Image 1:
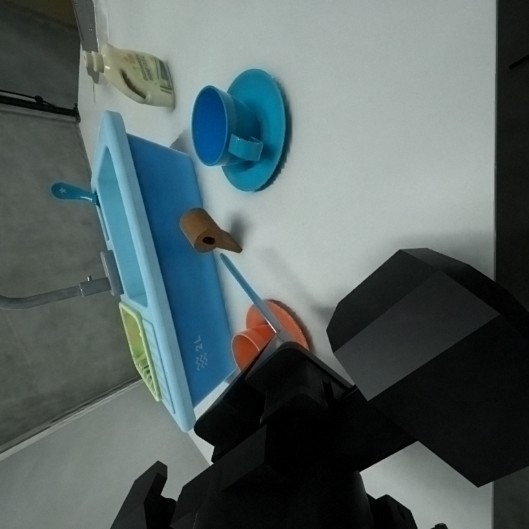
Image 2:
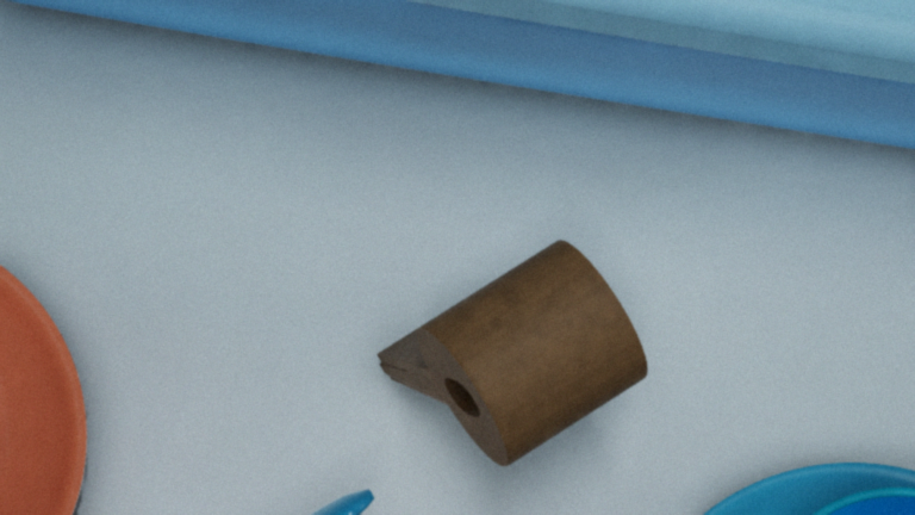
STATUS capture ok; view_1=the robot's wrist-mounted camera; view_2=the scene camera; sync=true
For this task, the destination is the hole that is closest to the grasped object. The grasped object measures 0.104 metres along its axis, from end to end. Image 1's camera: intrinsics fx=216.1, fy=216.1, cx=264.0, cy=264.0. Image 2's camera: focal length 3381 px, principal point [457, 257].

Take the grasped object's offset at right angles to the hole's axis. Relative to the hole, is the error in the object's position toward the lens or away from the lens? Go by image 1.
Toward the lens
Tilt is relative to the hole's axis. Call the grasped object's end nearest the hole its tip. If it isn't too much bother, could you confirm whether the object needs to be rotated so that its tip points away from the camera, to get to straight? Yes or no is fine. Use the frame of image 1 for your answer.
Yes
